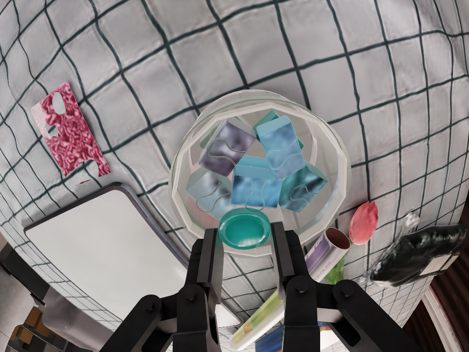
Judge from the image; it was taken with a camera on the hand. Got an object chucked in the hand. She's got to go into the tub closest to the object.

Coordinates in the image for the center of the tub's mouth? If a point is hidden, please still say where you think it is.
[263, 197]

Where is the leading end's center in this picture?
[244, 226]

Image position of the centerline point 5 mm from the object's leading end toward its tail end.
[244, 232]

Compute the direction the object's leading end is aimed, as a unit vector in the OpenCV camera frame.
[0.01, -0.51, 0.86]

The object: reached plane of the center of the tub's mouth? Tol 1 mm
yes

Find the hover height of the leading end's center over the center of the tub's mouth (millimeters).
0.4 mm

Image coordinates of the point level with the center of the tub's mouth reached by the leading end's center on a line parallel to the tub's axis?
[244, 225]

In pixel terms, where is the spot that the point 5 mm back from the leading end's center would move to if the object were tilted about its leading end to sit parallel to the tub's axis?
[244, 232]

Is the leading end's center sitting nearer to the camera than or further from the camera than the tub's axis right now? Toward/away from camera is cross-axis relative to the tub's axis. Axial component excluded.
further

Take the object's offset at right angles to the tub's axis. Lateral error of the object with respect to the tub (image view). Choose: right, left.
Left

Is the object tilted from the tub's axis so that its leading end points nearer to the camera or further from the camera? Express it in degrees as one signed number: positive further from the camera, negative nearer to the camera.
0

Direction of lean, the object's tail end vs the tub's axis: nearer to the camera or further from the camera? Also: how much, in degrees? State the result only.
0°
